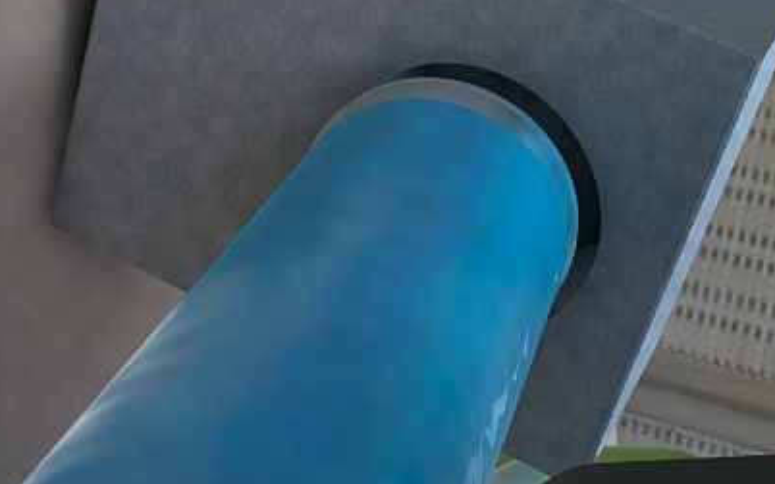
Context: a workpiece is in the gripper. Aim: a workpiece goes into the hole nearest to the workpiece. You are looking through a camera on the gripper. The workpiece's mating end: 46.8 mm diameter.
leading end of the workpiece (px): (441, 205)
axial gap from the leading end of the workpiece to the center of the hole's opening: 3 mm
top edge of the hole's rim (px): (458, 63)
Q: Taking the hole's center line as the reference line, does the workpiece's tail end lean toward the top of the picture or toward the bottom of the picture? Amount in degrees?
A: down, 4°
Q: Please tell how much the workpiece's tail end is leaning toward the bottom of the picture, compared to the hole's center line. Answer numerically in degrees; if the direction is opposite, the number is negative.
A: 4
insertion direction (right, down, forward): [0.34, -0.29, 0.90]
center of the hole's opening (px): (459, 204)
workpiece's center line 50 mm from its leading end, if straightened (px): (304, 334)
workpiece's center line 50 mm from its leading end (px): (351, 362)
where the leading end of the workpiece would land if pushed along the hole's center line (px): (448, 199)
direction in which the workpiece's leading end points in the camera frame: [0.21, -0.36, 0.91]
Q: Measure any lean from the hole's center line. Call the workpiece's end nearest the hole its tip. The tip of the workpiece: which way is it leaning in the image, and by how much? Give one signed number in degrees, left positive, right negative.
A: 8°
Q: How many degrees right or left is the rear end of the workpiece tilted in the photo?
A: 8° right.
